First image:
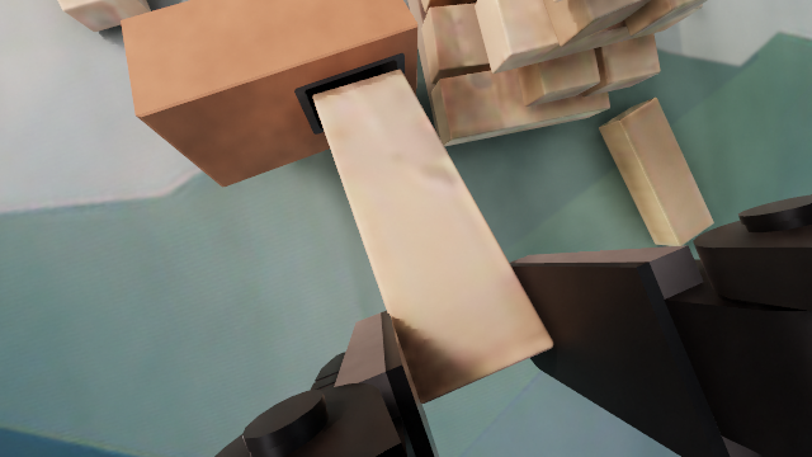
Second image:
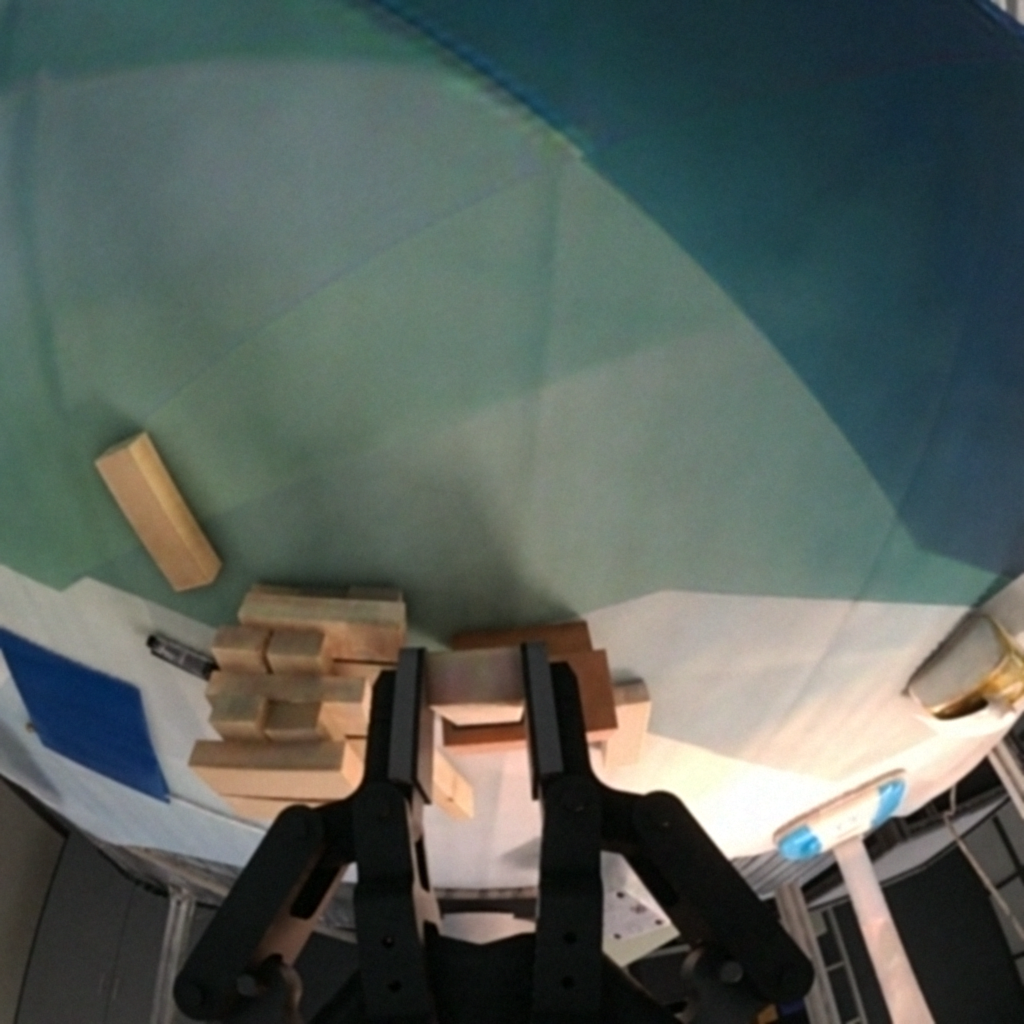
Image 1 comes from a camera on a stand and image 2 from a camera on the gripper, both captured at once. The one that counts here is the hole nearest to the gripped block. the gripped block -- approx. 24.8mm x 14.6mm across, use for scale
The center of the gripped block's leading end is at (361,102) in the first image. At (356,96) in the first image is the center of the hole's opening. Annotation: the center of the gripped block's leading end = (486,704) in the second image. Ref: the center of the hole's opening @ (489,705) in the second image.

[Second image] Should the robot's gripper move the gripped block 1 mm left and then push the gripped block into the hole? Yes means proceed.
No. That move goes the wrong way. Swing the gripped block's rear end 3° left and 5° up in the image, pivoting on its leading end. Move the gripped block 1 mm right. Then guide it straight in.
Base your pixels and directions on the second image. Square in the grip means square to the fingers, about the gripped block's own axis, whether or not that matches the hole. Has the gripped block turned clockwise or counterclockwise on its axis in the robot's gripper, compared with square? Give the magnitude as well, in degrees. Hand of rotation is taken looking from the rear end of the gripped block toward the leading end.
counterclockwise, 1°
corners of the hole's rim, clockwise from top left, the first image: (303,90), (396,59), (398,101), (320,129)
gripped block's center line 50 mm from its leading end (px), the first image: (429,256)
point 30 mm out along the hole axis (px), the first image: (396,181)
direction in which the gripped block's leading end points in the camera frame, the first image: [-0.36, -0.84, 0.42]
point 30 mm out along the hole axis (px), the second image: (481,688)
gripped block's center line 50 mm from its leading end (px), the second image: (479,688)
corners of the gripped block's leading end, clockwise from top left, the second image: (454,688), (517,684), (520,720), (456,725)
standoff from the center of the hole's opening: 3 mm
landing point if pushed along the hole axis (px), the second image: (487,706)
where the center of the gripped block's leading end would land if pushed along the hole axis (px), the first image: (358,95)
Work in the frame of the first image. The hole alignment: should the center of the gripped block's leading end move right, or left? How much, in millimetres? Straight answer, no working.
left, 1 mm
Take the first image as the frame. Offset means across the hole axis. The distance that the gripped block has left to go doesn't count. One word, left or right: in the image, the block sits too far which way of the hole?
right
